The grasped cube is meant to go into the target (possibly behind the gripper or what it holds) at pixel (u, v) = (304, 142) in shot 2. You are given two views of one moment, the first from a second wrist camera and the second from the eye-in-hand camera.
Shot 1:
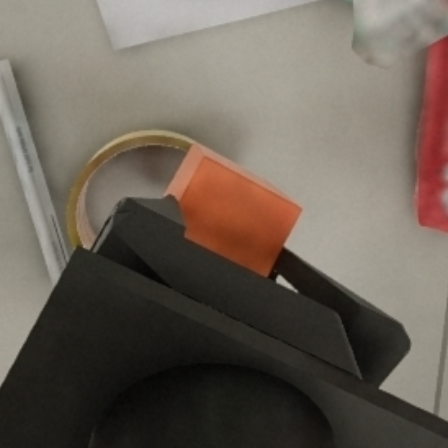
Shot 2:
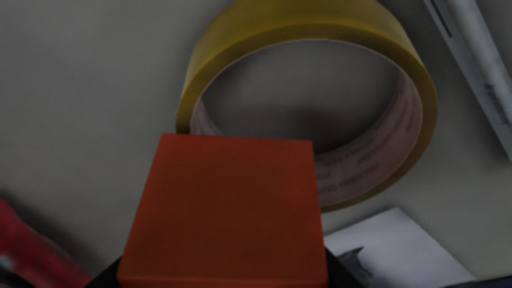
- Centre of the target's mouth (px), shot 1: [153, 214]
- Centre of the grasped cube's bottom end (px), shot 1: [210, 204]
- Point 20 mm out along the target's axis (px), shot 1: [152, 226]
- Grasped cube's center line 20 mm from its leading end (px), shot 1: [215, 215]
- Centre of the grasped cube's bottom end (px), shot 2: [235, 186]
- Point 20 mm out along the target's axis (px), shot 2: [310, 186]
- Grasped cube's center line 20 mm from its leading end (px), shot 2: [232, 233]
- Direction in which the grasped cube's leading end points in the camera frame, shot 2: [0.00, -0.68, 0.73]
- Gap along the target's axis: 4.9 mm
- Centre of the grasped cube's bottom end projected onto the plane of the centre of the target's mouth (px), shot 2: [235, 176]
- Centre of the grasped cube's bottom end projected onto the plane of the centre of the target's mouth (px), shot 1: [209, 202]
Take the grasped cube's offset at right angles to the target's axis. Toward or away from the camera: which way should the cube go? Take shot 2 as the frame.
Toward the camera
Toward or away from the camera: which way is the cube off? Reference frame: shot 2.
Away from the camera
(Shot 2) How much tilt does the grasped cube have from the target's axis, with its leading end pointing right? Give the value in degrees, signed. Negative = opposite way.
0.1
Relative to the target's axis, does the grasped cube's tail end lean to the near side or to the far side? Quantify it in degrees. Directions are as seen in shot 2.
0.5 deg to the far side
